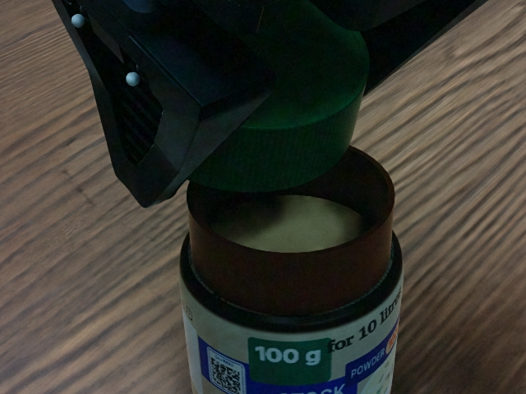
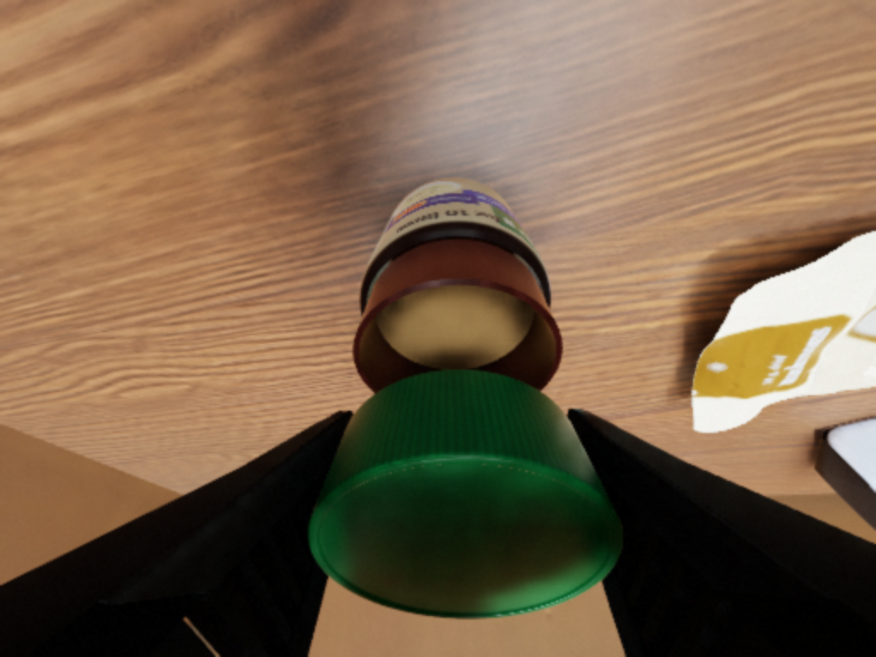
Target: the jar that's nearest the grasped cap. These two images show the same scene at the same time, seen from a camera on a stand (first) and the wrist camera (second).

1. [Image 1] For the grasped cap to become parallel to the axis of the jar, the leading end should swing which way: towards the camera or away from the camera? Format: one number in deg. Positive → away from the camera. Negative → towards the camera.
-11

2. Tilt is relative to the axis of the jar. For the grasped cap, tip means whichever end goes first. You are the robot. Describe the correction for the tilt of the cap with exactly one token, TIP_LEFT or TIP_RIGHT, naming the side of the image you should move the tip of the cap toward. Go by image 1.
TIP_RIGHT

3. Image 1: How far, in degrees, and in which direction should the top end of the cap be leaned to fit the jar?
9° to the left

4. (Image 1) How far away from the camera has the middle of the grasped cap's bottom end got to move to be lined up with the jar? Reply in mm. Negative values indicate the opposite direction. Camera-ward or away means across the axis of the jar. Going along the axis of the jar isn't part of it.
-17.2

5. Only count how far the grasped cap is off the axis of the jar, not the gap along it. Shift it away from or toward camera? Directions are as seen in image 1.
Toward

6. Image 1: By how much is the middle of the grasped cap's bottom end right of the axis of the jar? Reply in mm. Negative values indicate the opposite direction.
-14.3

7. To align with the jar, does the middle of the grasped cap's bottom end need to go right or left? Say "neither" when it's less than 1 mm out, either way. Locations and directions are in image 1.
Right
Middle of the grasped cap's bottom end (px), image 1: [238, 105]
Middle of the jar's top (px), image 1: [290, 190]
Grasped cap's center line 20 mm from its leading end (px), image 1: [247, 51]
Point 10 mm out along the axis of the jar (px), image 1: [290, 161]
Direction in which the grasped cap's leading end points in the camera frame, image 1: [-0.14, 0.67, 0.73]
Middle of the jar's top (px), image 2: [455, 366]
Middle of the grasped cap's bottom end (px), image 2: [457, 463]
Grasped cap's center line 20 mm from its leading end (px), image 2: [460, 542]
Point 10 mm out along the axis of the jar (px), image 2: [457, 396]
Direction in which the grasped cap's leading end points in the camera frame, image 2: [0.03, -0.45, 0.89]
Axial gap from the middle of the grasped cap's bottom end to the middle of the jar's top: 18.1 mm
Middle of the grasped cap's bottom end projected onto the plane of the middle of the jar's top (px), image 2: [455, 408]
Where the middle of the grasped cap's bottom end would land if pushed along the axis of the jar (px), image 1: [240, 157]

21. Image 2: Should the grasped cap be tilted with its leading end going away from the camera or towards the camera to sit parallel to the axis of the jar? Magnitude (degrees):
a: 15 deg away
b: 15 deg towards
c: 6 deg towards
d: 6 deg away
b

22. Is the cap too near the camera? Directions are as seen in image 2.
No

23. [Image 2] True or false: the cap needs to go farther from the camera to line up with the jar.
False
